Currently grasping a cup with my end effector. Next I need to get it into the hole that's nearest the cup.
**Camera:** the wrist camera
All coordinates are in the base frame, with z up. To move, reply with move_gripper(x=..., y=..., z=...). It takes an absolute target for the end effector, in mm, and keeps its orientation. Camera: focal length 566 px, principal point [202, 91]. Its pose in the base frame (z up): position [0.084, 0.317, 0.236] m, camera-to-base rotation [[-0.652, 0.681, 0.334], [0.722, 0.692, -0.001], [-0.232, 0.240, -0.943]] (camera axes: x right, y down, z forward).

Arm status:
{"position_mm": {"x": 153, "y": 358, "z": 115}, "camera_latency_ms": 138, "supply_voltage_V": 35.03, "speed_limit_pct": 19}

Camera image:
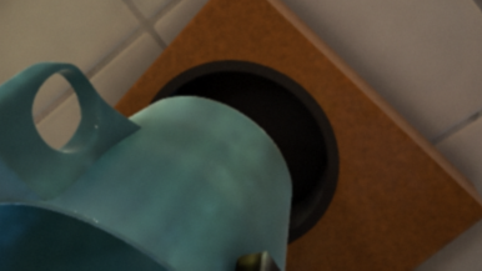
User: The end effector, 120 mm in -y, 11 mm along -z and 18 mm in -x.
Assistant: move_gripper(x=135, y=238, z=104)
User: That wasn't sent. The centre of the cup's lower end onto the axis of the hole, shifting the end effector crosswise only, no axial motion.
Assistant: move_gripper(x=155, y=366, z=115)
